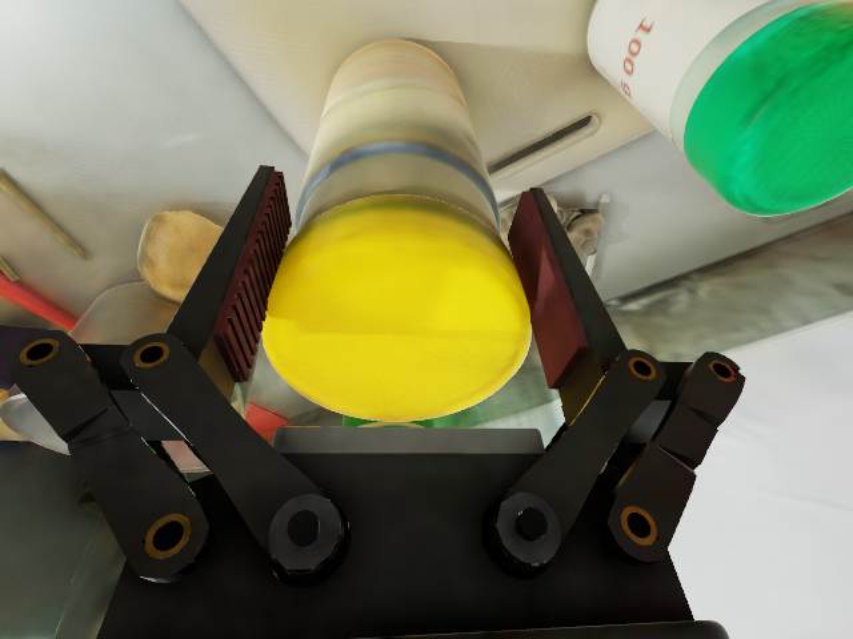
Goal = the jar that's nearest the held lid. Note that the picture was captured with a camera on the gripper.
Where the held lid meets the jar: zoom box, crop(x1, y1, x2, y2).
crop(180, 0, 560, 380)
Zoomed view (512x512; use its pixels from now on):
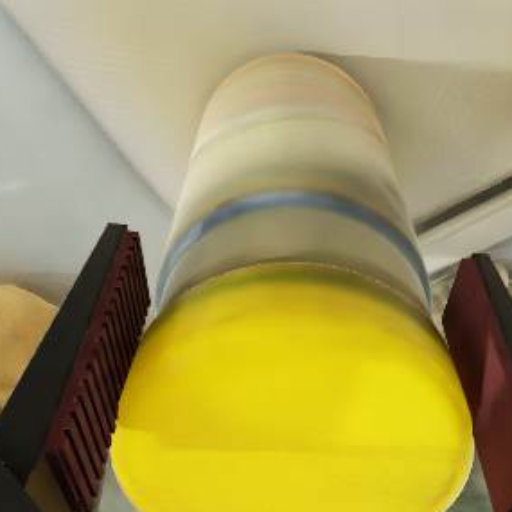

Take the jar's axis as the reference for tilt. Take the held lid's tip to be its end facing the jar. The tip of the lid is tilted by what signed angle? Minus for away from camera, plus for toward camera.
-3°

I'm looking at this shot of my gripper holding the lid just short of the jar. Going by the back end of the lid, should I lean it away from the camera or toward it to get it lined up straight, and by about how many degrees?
Away from the camera, 3°

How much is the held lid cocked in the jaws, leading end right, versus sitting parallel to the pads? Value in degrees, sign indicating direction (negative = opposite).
0

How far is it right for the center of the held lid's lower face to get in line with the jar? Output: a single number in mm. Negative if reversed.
0.4

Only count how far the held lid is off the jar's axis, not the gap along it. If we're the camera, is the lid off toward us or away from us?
away from us

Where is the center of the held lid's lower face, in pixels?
[296, 408]

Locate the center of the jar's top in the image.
[297, 383]

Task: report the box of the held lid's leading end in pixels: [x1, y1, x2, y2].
[131, 261, 455, 504]

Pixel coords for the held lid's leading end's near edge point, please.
[293, 260]

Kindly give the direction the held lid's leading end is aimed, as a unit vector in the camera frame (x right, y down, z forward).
[-0.05, -0.71, 0.70]

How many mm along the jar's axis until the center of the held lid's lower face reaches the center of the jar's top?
9.0 mm

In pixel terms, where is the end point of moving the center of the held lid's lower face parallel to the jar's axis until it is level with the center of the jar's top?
[295, 386]

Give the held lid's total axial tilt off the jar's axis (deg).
3°
